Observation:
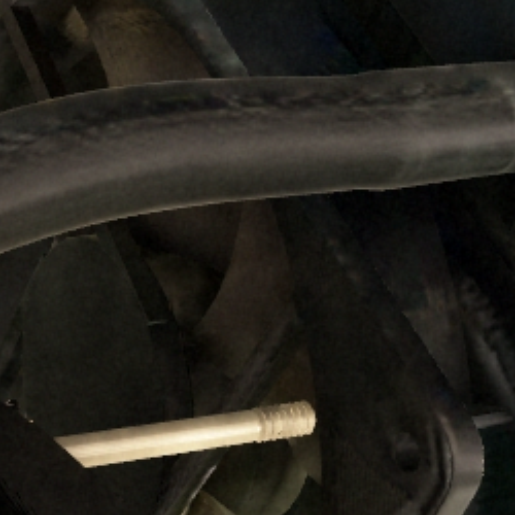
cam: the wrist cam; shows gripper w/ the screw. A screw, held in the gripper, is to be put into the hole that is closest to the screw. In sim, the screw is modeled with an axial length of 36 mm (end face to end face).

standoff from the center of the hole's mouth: 9.2 mm
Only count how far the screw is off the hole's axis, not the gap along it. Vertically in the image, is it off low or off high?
High
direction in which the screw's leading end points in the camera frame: [0.86, -0.04, 0.51]
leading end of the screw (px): (309, 417)
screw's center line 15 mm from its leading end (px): (177, 436)
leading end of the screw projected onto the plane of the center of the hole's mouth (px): (383, 404)
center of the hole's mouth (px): (406, 452)
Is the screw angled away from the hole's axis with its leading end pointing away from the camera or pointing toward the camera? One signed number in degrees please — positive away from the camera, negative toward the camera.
-1
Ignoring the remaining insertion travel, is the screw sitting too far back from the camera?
Yes.
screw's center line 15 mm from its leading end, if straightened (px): (180, 439)
